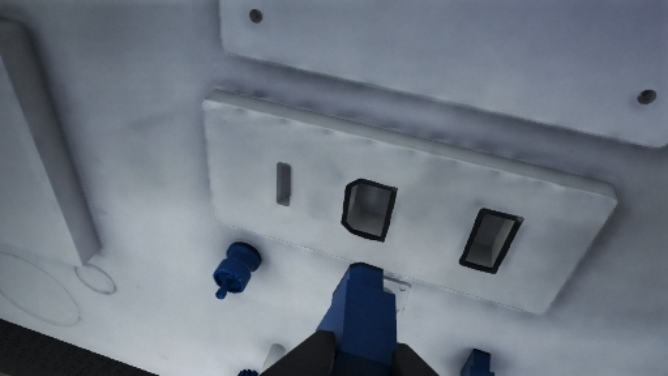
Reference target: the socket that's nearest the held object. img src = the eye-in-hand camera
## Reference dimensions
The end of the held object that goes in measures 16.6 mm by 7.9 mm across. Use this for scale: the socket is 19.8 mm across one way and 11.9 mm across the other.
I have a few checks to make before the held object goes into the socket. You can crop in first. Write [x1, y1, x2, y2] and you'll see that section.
[200, 56, 520, 376]
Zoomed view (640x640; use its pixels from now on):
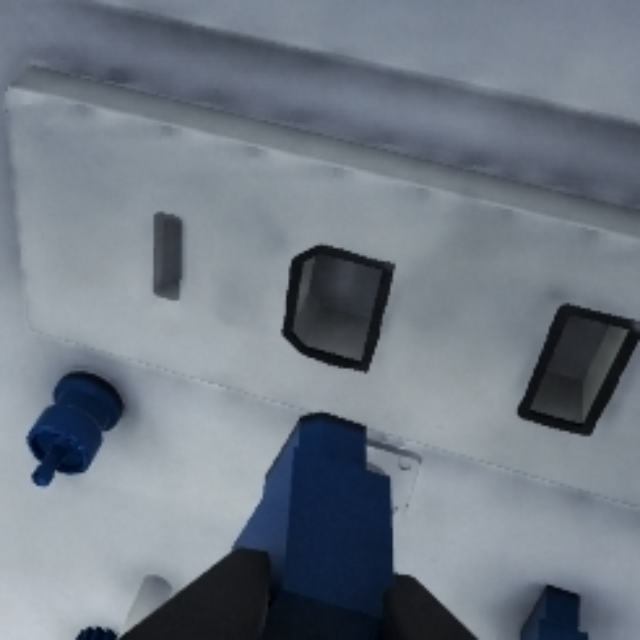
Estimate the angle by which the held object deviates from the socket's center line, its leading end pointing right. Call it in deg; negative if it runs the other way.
-11.4
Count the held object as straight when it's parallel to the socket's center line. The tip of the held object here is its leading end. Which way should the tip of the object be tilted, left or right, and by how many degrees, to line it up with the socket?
Right, 11.4 degrees
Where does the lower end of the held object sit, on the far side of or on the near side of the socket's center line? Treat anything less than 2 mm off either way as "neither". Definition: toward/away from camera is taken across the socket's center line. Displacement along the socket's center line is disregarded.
neither
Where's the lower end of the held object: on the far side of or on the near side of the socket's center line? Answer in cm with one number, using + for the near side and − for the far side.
+0.1
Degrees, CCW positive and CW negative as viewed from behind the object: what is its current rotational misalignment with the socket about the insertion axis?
-14.9°
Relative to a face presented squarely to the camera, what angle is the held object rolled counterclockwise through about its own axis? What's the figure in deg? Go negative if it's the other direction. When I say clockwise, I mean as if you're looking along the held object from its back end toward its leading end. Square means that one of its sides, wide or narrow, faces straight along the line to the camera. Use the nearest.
-20.3
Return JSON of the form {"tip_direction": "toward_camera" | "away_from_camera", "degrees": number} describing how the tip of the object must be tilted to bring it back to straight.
{"tip_direction": "toward_camera", "degrees": 2.4}
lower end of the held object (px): (311, 456)
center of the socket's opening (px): (333, 309)
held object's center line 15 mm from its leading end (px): (305, 558)
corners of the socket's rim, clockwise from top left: (304, 249), (383, 269), (360, 364), (289, 344)
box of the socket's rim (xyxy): [289, 249, 383, 364]
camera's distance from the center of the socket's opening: 13.7 cm
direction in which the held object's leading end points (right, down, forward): [0.08, -0.61, 0.79]
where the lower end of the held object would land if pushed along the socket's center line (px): (357, 312)
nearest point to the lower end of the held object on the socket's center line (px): (282, 451)
